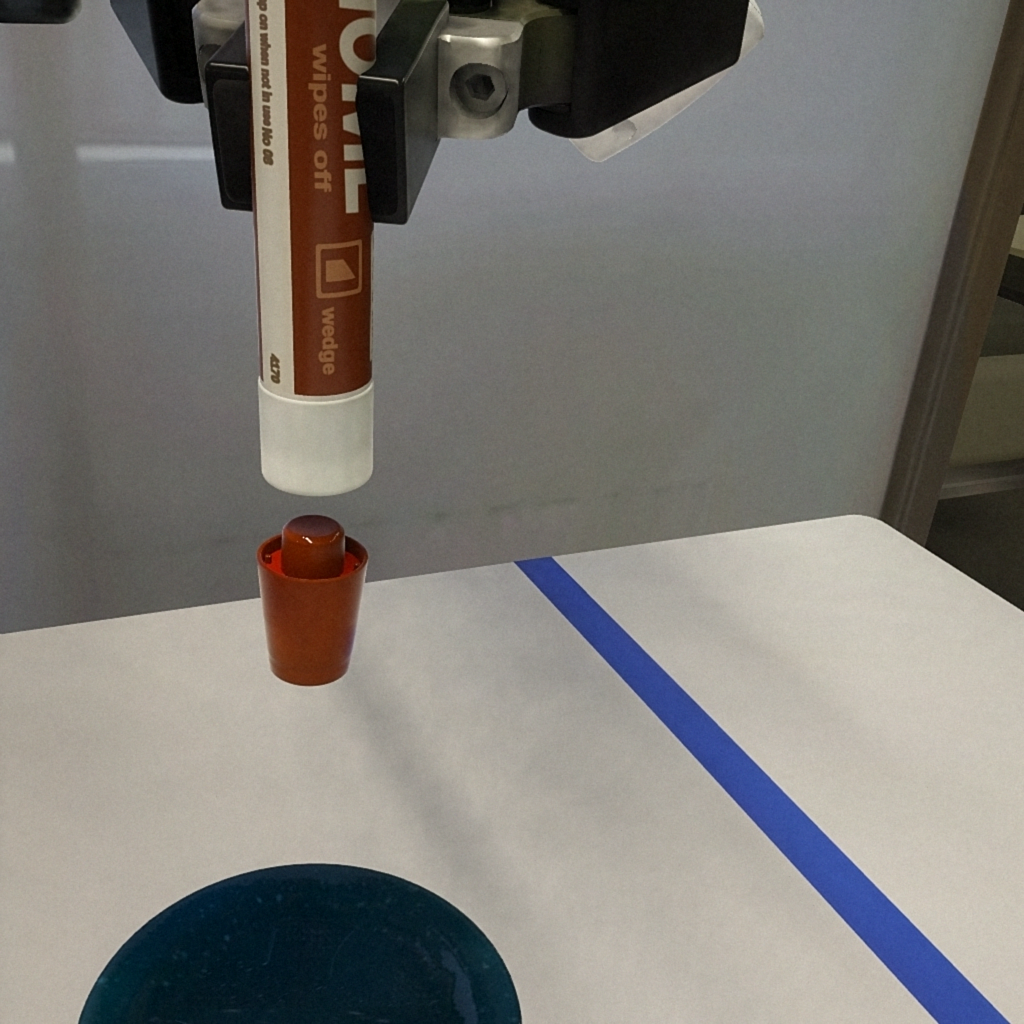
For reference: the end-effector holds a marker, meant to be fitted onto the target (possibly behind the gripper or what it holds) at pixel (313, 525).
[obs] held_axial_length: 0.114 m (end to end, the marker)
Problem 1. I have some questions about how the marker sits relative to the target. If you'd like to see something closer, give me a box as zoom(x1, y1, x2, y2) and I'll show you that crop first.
zoom(110, 230, 490, 610)
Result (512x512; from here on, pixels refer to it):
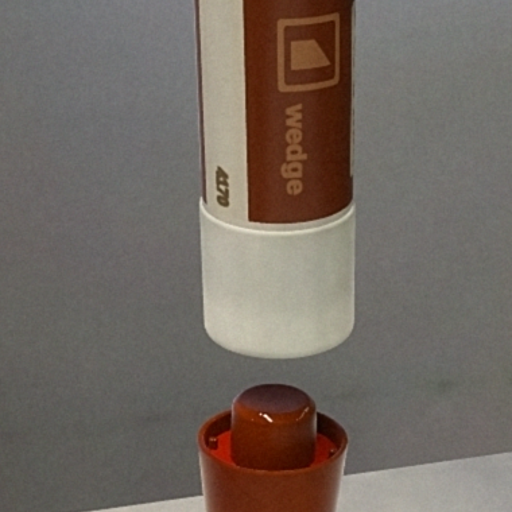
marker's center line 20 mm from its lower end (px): (277, 172)
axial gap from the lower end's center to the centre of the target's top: 10.2 mm

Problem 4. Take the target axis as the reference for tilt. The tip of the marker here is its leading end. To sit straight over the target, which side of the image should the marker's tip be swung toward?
Left

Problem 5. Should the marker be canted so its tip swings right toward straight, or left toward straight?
Left
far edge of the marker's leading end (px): (280, 291)

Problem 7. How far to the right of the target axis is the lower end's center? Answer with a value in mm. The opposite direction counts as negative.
0.4
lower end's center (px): (279, 324)
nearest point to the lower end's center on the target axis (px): (276, 324)
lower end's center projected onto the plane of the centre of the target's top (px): (277, 398)
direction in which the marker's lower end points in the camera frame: [-0.07, 0.87, 0.49]
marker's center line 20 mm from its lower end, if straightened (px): (283, 169)

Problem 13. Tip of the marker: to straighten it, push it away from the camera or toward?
Toward

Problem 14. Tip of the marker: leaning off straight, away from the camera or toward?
Away
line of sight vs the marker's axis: 62 deg
